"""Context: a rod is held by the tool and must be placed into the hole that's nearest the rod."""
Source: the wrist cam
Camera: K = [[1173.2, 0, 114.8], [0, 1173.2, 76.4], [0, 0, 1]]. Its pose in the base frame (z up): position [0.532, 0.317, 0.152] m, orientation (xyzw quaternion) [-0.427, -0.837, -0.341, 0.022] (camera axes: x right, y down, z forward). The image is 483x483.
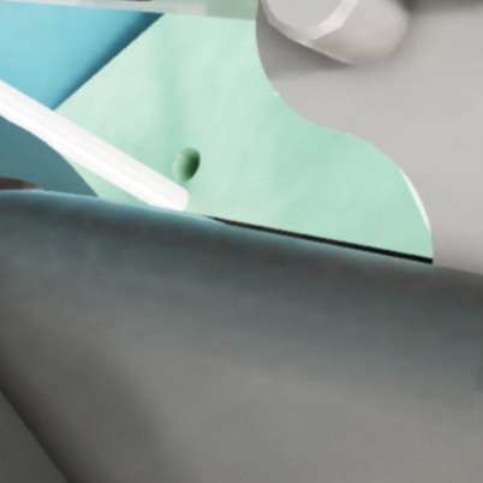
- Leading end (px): (179, 204)
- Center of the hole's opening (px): (185, 164)
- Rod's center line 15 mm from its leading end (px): (99, 157)
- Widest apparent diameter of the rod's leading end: 31 px
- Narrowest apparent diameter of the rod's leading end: 18 px
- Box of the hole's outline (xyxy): [172, 147, 200, 182]
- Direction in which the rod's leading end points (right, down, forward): [0.74, 0.47, 0.48]
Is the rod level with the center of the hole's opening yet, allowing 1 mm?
Yes
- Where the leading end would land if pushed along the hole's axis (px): (181, 204)
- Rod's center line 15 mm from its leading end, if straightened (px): (104, 165)
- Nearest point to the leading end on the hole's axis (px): (184, 164)
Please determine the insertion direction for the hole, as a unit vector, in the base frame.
[0.00, 1.00, 0.00]
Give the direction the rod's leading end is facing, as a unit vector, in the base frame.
[-0.01, 0.99, 0.14]
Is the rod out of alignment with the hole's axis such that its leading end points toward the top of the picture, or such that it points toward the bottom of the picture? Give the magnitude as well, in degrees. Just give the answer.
3° down
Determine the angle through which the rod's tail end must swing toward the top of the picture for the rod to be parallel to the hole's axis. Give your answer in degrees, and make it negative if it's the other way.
-3
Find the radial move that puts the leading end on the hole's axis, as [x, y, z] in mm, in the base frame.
[-3.8, 0.0, -4.8]
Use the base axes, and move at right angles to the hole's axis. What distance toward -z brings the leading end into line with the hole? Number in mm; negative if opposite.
4.8
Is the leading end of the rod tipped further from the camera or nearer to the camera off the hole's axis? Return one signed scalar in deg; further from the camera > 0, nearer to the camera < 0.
-7
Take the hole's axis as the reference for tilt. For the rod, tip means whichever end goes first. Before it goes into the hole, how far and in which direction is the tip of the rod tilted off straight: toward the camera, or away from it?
7° toward the camera
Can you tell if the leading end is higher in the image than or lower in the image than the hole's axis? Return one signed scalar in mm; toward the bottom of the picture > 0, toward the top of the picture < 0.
5.3
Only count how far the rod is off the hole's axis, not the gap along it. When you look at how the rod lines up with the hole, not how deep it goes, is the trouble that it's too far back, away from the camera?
No
